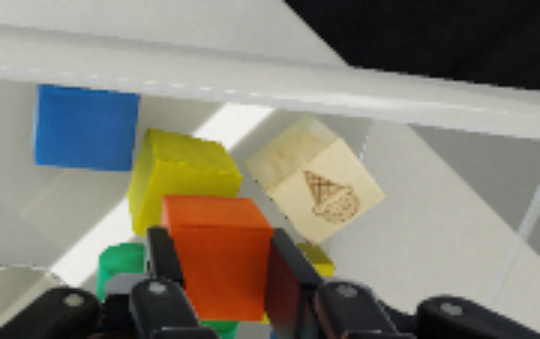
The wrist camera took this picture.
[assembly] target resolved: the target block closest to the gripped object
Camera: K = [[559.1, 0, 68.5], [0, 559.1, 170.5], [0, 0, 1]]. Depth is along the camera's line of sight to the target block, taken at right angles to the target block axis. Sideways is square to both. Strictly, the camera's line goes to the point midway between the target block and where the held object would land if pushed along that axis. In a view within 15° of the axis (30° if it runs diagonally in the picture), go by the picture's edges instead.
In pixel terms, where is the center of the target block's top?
(188, 206)

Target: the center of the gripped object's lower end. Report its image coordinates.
(203, 237)

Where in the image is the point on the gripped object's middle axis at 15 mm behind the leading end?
(212, 256)

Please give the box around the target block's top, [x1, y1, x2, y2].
[132, 157, 245, 252]

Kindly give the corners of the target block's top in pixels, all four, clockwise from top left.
(156, 157), (245, 176), (217, 252), (132, 235)

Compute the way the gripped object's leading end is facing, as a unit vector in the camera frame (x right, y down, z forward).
[0.05, -0.27, 0.96]

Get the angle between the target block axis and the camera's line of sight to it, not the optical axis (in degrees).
28

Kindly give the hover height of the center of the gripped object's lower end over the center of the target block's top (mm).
8

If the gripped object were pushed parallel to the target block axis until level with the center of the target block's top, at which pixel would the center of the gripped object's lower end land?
(198, 226)

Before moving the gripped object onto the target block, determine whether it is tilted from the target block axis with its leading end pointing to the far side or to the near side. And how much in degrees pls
7 deg to the far side

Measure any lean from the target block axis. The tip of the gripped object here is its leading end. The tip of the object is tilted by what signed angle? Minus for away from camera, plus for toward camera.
-7°

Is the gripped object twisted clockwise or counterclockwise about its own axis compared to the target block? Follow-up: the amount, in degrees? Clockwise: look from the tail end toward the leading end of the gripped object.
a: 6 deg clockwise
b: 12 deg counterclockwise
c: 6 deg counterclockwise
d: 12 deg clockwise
b

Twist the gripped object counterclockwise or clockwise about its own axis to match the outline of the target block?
Clockwise

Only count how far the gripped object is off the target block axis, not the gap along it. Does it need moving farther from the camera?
No.

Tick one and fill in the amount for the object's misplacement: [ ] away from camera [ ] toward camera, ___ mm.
Away from camera, 9 mm
